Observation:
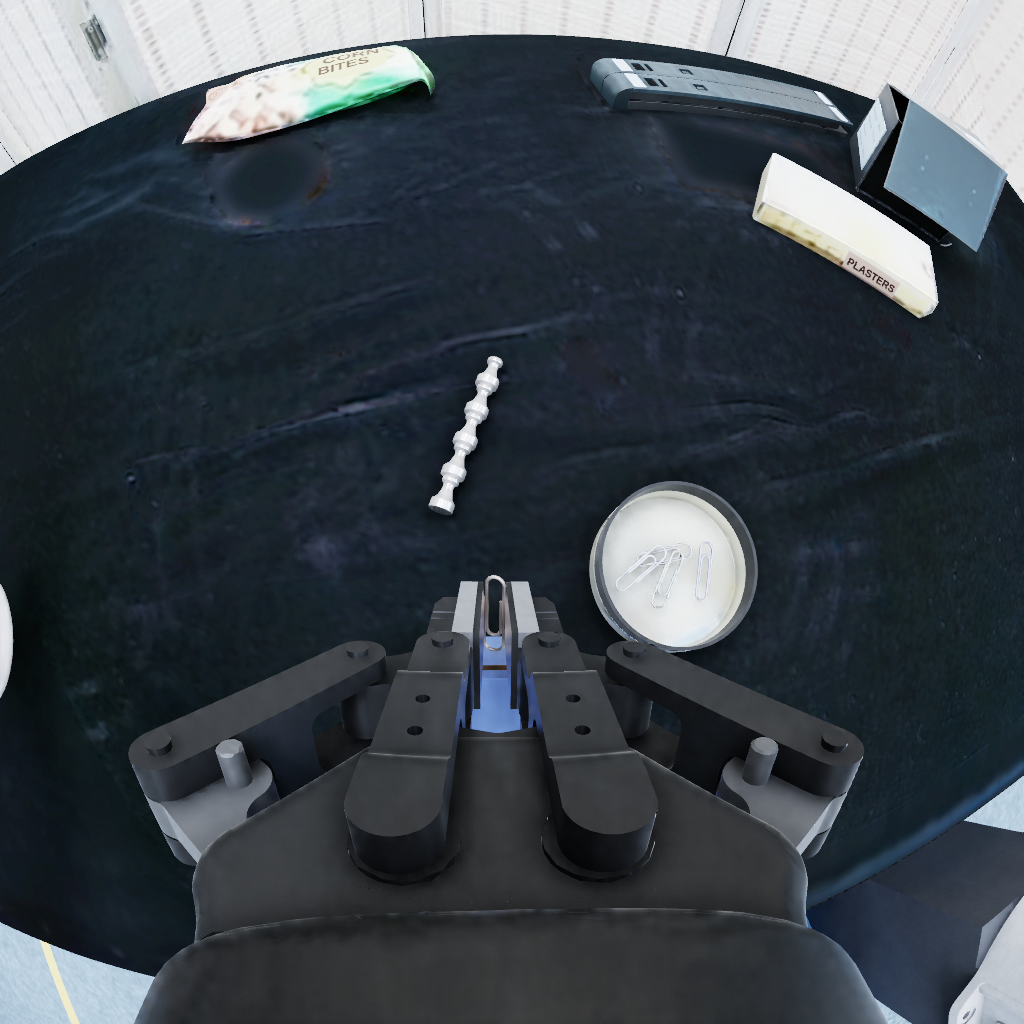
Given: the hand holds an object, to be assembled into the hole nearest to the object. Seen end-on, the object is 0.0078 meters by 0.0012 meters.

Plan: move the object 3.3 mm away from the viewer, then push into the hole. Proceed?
No. Tilt the object's rear end 10° away from the viewer, pivoting on its leading end. Turn it 21° anticlockwise, as seen from its rear end. Then make that move, and slide it straight in.
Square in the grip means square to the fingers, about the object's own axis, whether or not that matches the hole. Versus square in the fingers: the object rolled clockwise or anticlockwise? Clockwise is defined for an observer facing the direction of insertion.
Clockwise
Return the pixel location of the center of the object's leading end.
x=493, y=651
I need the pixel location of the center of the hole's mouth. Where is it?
x=494, y=667
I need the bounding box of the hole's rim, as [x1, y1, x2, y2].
[480, 665, 509, 670]
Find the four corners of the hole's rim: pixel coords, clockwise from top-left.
x=480, y=665, x=509, y=665, x=509, y=669, x=480, y=670
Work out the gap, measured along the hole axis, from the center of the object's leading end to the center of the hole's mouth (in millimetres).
8.0 mm
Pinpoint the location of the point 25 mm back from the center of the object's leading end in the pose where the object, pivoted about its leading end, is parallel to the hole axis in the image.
x=493, y=579
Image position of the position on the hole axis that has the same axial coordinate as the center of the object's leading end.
x=494, y=646
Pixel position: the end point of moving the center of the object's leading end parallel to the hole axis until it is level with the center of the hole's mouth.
x=493, y=672
